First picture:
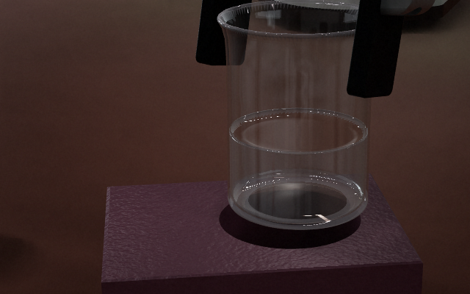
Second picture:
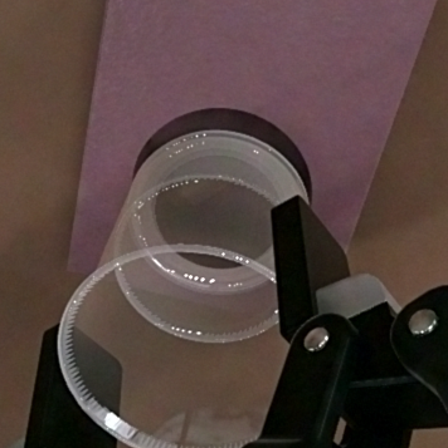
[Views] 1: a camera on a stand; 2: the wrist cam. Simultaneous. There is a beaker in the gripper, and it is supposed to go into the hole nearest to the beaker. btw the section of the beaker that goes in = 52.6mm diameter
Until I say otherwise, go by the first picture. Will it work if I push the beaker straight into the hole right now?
Not yet. Shift the beaker 0.0029 m left and 0.0010 m closer to the camera. Then slide it straight in.
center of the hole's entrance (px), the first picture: (289, 217)
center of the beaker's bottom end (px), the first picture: (297, 203)
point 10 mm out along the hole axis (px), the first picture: (289, 193)
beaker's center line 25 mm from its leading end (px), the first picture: (298, 141)
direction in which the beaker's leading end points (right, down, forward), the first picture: [0.01, 0.94, 0.33]
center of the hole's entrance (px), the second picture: (220, 194)
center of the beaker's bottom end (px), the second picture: (218, 211)
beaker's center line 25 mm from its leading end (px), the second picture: (210, 254)
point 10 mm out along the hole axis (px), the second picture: (217, 209)
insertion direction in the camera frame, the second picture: [0.13, -0.49, 0.86]
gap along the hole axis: 0.0052 m
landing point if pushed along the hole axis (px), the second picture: (220, 203)
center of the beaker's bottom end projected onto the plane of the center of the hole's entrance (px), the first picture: (297, 216)
